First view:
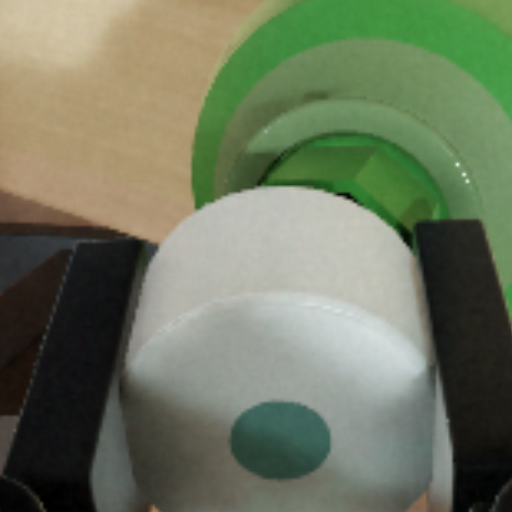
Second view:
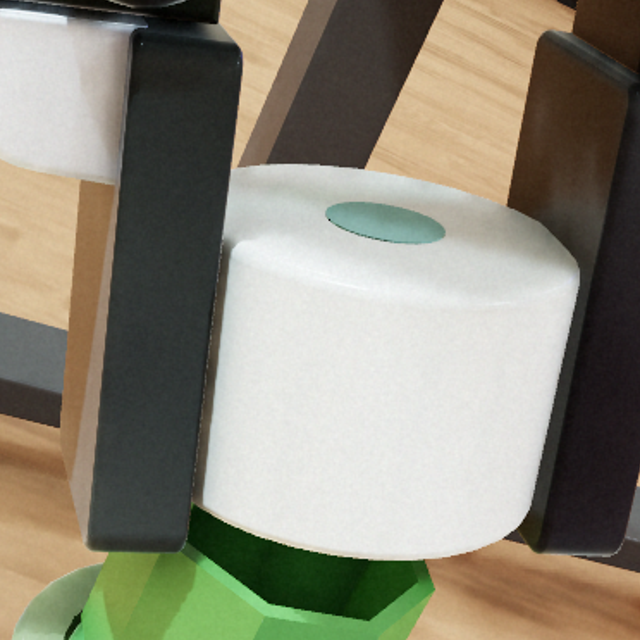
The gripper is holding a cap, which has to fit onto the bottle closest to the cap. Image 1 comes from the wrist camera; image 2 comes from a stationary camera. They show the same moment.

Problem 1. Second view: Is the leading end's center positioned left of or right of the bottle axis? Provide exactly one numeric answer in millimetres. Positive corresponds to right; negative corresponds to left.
2

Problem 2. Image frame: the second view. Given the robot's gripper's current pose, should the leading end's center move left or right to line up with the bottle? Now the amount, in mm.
left, 2 mm

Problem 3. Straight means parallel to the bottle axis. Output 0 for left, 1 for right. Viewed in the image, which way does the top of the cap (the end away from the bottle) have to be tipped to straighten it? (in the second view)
1

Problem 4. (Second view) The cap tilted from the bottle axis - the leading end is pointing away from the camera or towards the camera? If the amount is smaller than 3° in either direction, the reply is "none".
towards

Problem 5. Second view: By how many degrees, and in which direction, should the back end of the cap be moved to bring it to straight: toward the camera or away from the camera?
6°, toward the camera

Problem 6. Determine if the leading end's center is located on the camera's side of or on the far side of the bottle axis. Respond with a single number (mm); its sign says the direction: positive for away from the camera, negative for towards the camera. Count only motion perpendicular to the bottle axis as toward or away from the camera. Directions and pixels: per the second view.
2

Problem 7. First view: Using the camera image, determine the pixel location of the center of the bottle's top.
(317, 285)

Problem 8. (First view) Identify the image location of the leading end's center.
(284, 313)

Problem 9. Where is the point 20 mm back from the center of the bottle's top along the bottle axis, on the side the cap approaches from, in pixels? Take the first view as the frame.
(270, 359)

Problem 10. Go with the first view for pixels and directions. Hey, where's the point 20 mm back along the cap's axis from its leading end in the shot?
(280, 437)

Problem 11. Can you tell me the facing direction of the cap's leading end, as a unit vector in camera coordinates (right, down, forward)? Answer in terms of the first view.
[0.02, -0.54, 0.84]

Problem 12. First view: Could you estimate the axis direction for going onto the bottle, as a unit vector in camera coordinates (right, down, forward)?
[0.25, -0.35, 0.90]

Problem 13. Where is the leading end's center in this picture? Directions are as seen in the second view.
(343, 473)

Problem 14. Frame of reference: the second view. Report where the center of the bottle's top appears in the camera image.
(294, 526)

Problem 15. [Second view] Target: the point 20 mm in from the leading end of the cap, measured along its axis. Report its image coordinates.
(384, 230)

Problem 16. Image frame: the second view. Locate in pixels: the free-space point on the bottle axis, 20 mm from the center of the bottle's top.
(397, 323)

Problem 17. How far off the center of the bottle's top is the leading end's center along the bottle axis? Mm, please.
5 mm

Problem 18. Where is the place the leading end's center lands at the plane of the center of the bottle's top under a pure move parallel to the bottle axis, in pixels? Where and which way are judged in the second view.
(318, 520)

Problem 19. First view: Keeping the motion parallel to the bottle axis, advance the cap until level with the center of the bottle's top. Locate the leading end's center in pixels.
(295, 296)
